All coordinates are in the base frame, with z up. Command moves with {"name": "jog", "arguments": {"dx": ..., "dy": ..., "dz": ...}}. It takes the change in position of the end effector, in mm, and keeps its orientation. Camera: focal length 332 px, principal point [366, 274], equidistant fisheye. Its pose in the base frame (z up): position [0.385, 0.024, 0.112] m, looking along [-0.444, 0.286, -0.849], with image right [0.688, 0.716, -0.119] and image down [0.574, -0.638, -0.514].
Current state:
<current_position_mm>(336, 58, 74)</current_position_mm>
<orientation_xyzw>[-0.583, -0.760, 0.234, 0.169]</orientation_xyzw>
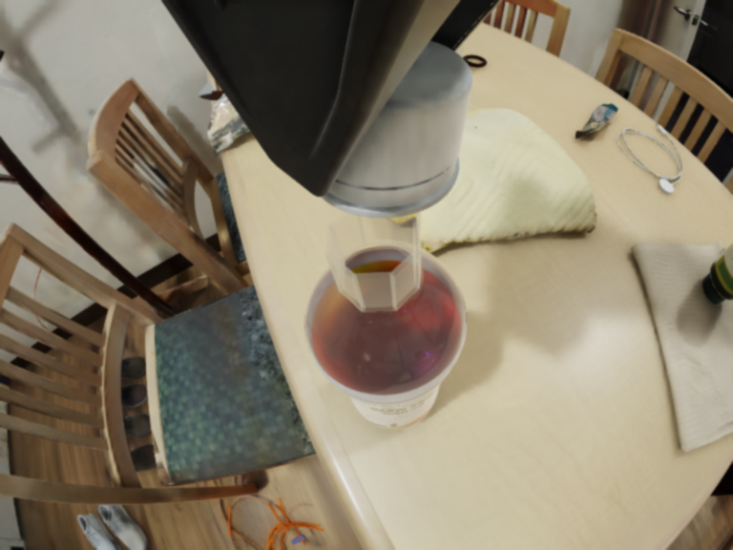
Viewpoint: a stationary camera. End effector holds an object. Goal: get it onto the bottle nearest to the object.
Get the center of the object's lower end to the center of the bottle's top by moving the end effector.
{"name": "jog", "arguments": {"dx": -1, "dy": -5, "dz": -22}}
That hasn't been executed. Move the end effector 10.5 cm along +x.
{"name": "jog", "arguments": {"dx": 105, "dy": 0, "dz": 0}}
